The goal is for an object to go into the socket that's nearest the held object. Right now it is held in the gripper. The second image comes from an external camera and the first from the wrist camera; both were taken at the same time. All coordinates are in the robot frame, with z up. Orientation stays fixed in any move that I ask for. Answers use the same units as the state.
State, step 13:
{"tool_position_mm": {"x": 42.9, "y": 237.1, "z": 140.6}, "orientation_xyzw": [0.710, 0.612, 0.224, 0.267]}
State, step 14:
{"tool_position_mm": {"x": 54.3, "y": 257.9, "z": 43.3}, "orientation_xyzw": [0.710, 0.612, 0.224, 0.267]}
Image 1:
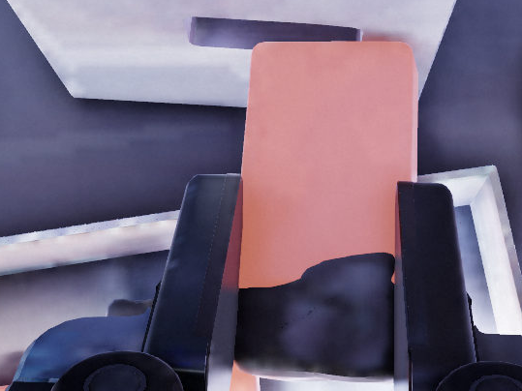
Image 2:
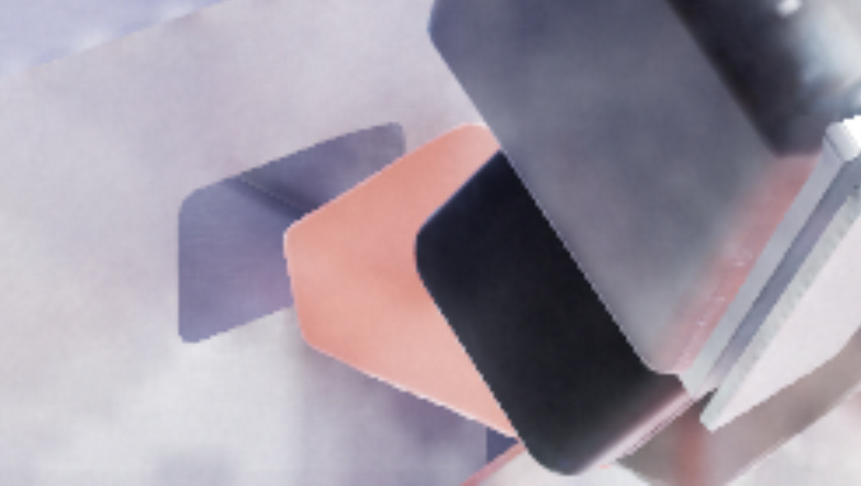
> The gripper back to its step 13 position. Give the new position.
{"x": 42.9, "y": 237.1, "z": 140.6}
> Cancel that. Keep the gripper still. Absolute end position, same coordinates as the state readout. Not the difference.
{"x": 54.3, "y": 257.9, "z": 43.3}
